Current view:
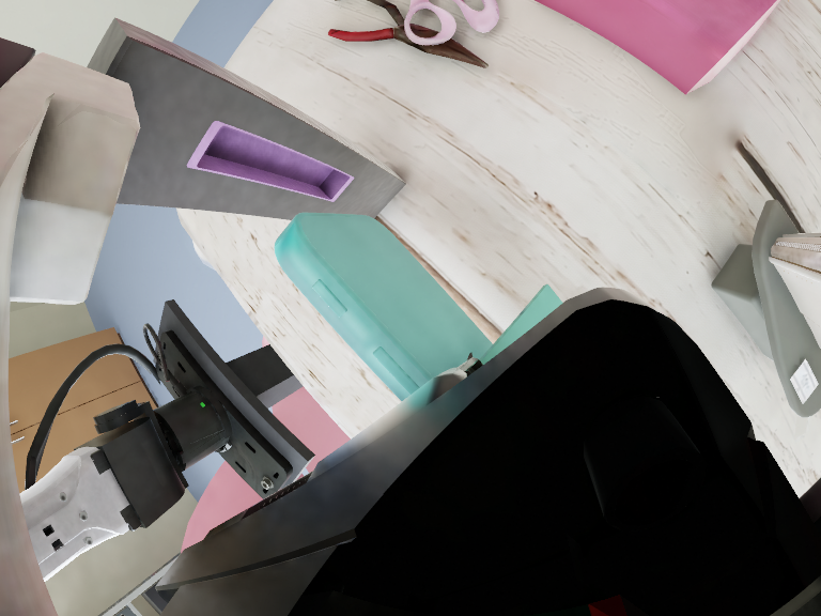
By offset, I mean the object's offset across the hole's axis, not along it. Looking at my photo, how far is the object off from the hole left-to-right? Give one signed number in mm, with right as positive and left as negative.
-2 mm

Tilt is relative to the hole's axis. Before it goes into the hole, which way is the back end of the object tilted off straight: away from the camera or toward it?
The back end is tilted 7° away from the camera.
